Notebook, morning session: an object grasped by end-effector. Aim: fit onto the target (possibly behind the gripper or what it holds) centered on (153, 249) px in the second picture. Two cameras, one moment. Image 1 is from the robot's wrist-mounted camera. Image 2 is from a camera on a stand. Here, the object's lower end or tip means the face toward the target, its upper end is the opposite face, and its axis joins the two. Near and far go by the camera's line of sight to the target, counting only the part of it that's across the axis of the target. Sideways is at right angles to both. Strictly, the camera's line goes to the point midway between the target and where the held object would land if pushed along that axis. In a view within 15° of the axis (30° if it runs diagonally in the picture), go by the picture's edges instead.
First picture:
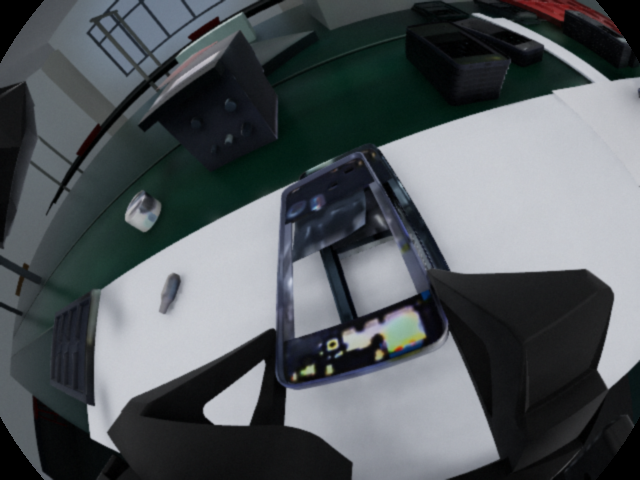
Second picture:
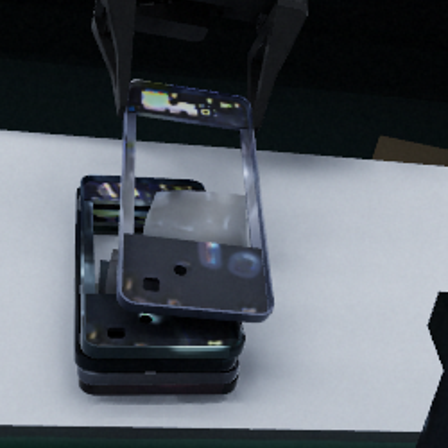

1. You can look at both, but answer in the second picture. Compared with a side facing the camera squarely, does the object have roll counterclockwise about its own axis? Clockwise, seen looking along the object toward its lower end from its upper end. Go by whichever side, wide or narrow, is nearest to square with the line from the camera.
Yes
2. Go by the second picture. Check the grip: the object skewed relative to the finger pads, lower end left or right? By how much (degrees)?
Unclear from this view: probably between 14 deg left and 18 deg right. I'd look again from closer, or from another side.
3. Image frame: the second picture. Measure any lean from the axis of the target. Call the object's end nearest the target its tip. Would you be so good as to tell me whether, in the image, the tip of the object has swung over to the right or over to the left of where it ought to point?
It has swung 6° over to the left.
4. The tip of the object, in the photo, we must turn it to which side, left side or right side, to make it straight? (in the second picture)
right
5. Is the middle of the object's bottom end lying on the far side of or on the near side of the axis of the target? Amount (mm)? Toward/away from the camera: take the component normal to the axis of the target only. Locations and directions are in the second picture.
17.7 mm to the far side
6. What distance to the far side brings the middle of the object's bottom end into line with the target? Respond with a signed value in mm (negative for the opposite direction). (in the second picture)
-17.7
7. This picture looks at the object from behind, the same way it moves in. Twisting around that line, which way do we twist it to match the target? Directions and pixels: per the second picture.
Counterclockwise.
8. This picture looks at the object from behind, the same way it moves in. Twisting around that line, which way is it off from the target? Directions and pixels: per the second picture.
Clockwise.
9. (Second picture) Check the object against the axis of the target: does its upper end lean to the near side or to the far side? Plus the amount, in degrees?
17 deg to the near side
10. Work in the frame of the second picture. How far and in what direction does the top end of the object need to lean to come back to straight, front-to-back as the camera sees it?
17° away from the camera
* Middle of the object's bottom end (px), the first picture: (337, 239)
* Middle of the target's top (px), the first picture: (367, 229)
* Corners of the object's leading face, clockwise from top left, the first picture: (285, 196), (363, 156), (456, 343), (284, 393)
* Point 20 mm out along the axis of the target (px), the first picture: (361, 214)
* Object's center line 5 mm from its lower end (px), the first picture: (333, 234)
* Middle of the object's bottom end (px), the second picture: (190, 193)
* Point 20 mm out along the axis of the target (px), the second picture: (156, 218)
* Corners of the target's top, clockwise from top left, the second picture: (79, 174), (203, 180), (249, 349), (80, 349)
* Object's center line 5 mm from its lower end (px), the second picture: (192, 187)
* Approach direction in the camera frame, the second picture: [-0.15, 0.86, 0.49]
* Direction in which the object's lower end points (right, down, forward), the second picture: [-0.26, 0.66, 0.71]
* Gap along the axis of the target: 27.9 mm
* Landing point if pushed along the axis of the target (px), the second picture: (185, 236)
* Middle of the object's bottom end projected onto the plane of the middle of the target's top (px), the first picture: (349, 256)
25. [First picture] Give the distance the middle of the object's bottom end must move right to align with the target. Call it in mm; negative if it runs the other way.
20.8
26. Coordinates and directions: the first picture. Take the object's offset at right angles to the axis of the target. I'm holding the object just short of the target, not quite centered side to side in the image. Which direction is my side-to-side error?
Leftward.
